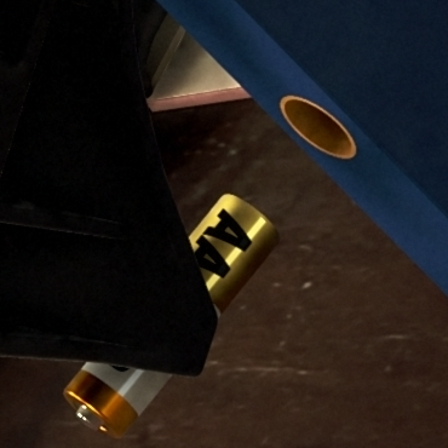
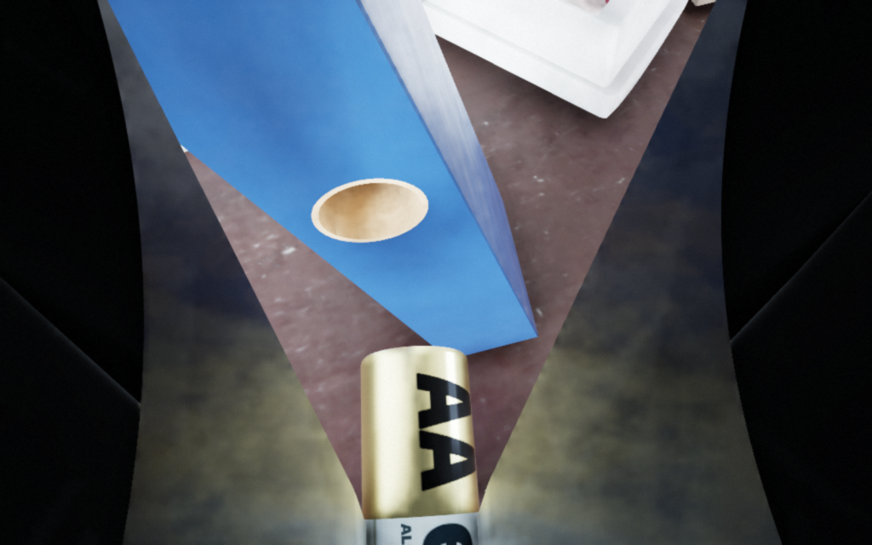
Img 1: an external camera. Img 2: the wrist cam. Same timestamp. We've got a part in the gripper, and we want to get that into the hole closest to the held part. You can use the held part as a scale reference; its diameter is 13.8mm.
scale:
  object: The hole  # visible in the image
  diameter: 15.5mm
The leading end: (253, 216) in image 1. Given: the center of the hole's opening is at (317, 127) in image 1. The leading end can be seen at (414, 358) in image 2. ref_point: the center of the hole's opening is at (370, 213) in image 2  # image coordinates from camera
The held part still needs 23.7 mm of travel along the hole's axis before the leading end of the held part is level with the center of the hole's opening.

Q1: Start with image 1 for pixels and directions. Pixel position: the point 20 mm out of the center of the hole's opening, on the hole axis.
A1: (257, 205)
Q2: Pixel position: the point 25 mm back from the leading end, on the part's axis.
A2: (170, 318)
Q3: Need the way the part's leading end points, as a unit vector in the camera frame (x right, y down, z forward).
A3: [0.62, -0.76, 0.20]
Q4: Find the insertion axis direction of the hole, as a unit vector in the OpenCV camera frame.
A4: [0.59, -0.75, 0.32]
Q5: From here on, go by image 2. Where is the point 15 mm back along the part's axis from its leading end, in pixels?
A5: (419, 480)
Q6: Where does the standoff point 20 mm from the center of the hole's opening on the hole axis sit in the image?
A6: (388, 338)
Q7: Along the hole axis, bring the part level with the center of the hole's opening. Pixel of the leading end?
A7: (389, 205)
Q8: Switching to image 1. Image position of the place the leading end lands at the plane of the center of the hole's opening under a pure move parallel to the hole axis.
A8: (324, 124)
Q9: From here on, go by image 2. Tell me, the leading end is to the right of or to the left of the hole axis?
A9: Right
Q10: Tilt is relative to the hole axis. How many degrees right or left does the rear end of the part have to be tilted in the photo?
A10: 6° right.
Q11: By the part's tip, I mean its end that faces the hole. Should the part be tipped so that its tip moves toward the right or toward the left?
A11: Its tip should move toward the left.
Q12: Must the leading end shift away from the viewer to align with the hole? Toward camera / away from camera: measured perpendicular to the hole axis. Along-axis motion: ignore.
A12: Yes
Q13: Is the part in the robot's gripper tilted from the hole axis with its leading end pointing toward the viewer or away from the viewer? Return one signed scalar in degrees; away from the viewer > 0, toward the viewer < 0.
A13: -3
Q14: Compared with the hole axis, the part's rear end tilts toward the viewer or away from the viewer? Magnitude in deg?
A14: 3° away
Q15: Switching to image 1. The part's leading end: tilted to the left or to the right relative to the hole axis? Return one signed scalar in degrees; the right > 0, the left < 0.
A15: 1
